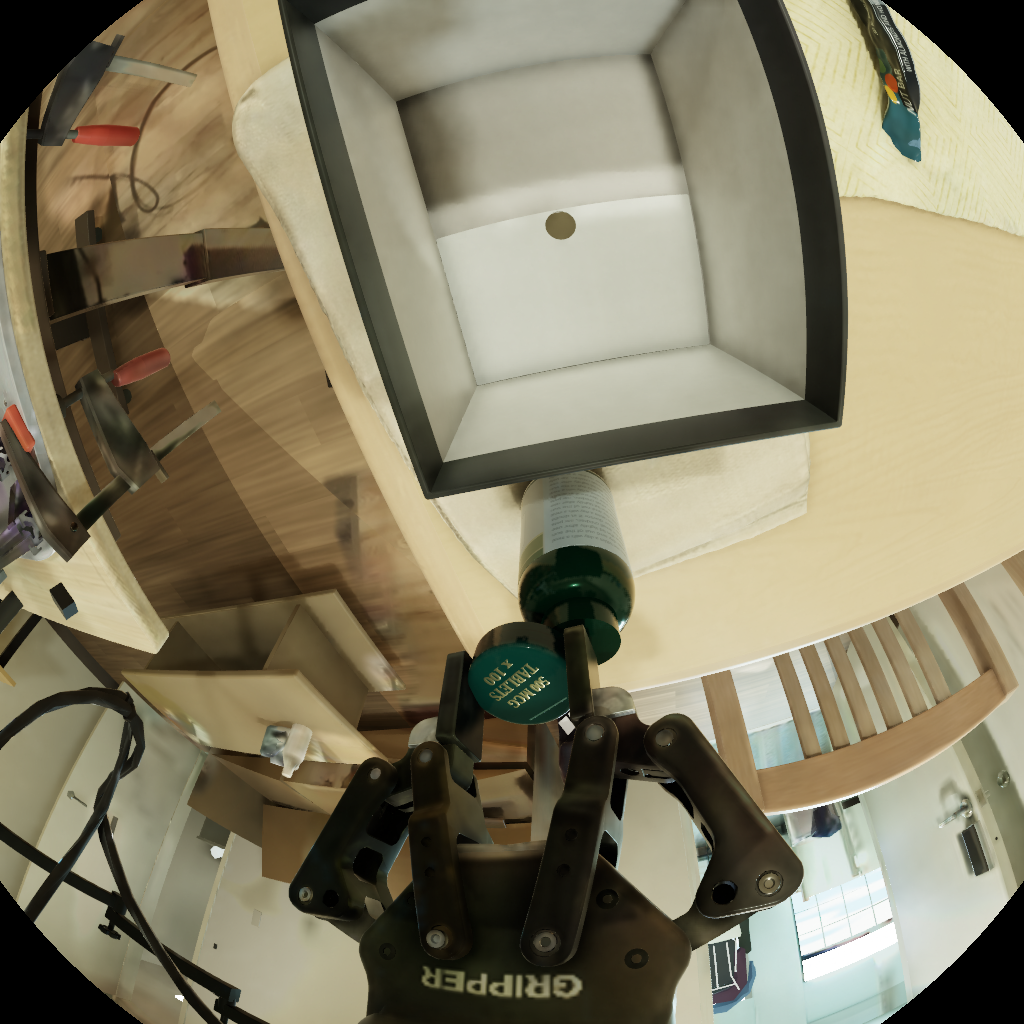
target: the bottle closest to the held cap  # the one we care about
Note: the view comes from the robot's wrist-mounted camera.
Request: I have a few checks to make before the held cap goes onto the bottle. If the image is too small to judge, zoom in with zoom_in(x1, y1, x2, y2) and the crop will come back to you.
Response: zoom_in(340, 480, 690, 830)
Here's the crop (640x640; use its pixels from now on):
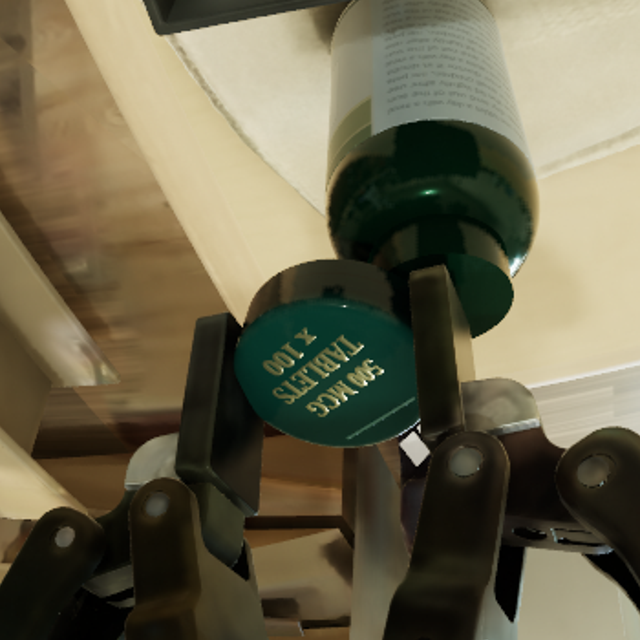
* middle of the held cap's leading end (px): (341, 336)
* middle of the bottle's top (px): (441, 302)
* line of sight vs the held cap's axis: 40 degrees
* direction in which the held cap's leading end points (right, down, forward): [0.14, -0.34, 0.93]
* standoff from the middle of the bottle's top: 7 mm
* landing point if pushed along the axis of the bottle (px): (342, 311)
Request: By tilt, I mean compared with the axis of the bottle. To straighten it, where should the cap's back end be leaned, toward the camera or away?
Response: It should be leaned away from the camera.
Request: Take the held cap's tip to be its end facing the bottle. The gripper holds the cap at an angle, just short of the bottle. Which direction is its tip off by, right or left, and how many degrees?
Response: Right, 5 degrees
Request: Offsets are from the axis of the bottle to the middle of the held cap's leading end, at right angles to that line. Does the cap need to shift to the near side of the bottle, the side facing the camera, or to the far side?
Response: near
